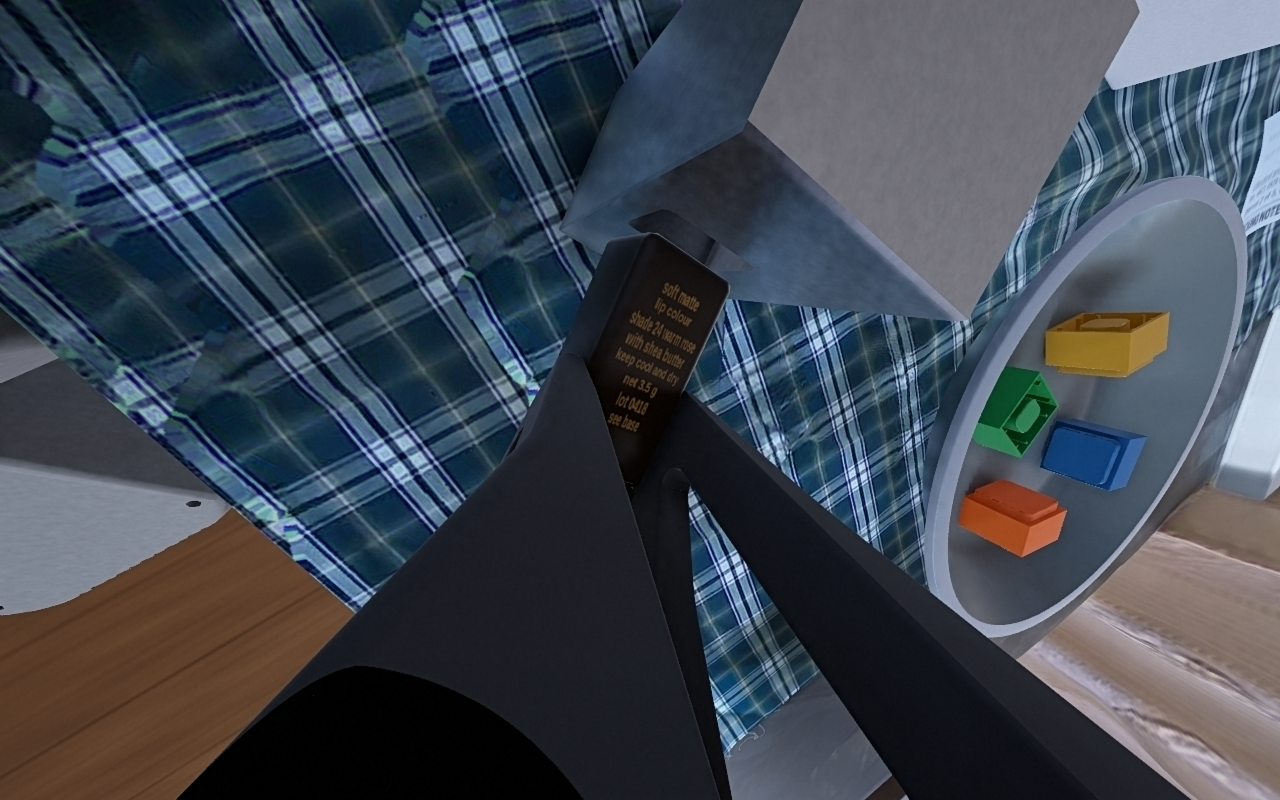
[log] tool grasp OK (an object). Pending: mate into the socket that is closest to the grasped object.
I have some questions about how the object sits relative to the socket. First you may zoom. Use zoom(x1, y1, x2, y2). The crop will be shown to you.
zoom(560, 140, 870, 450)
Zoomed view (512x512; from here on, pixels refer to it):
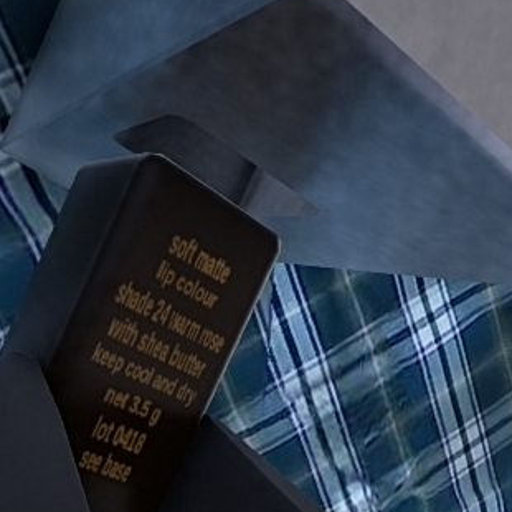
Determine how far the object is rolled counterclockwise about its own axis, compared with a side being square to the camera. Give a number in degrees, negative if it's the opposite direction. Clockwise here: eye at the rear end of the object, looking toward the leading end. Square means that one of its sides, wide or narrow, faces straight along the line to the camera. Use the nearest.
-27
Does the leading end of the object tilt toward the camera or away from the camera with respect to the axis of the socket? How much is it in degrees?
away, 1°
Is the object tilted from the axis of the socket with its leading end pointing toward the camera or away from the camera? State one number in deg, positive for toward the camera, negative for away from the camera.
-1
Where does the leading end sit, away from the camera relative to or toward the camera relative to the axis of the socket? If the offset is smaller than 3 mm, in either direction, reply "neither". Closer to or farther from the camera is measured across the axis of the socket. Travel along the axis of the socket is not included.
neither
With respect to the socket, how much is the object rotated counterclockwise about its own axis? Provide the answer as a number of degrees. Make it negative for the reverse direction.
-5
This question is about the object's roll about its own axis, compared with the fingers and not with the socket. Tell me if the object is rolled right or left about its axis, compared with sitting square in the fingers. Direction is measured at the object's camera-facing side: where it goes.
right
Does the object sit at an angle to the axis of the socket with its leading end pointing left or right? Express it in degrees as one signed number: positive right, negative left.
-1
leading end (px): [182, 195]
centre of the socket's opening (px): [211, 173]
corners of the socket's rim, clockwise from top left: [106, 136], [177, 111], [329, 215], [235, 217]
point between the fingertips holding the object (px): [88, 425]
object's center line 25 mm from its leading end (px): [90, 398]
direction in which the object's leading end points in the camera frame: [0.42, -0.91, -0.09]
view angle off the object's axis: 76°
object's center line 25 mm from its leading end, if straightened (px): [89, 397]
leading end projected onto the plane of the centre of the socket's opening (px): [196, 165]
